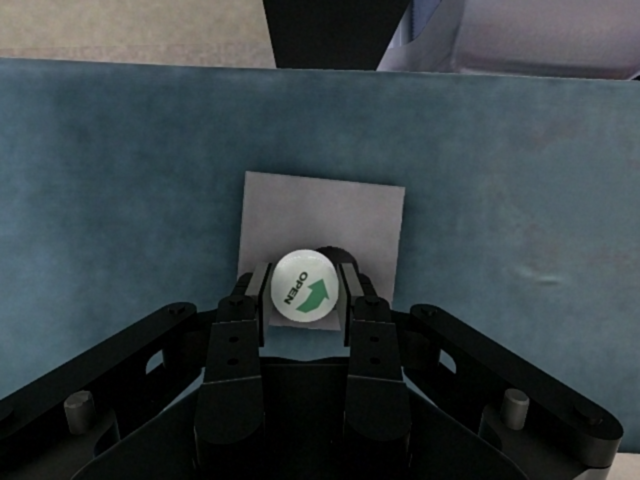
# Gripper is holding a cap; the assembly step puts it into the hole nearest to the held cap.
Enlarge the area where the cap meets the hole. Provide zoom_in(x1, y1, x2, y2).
zoom_in(250, 180, 430, 360)
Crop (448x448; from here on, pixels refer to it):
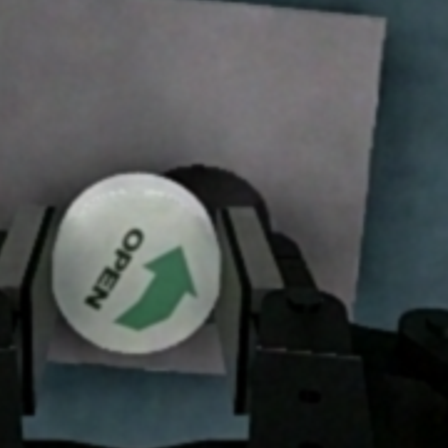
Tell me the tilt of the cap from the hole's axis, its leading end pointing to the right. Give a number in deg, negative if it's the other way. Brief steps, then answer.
Leading end at (136,251)
10 mm back along its center line: (136,267)
If it were straight, that would be at (136,262)
The difference has a component of 0.2 px to the right
At about 5.34 px/mm, that's 0.2 / 5.34 = 0.0 mm
Its back end leans asin(0.0 / 10) = 0° that way
Answer: 0
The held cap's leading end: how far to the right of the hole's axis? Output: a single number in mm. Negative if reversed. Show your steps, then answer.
Leading end at (136,251), hole at (197,245)
Gap along the axis ≈ 3.7 mm
Pushed straight in, it lands at (136,248)
Its miss has a component of 61.0 px to the left
Scale that way ≈ 4.9 px/mm
Offset = 61.0 / 4.9 = 12.4 mm
Answer: -12.4
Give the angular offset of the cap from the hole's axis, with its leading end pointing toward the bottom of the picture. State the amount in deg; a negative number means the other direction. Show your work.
Leading end at (136,251)
10 mm back along its center line: (136,267)
If it were straight, that would be at (136,262)
The difference has a component of 5.3 px toward the bottom of the picture
At about 5.26 px/mm, that's 5.3 / 5.26 = 1.0 mm
Its back end leans asin(1.0 / 10) = 6° that way, so its leading end points toward the top of the picture
Answer: -6
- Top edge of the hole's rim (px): (198,165)
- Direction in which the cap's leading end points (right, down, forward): [-0.04, -0.18, 0.98]
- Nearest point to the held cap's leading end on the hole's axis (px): (199,249)
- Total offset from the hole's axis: 12.5 mm
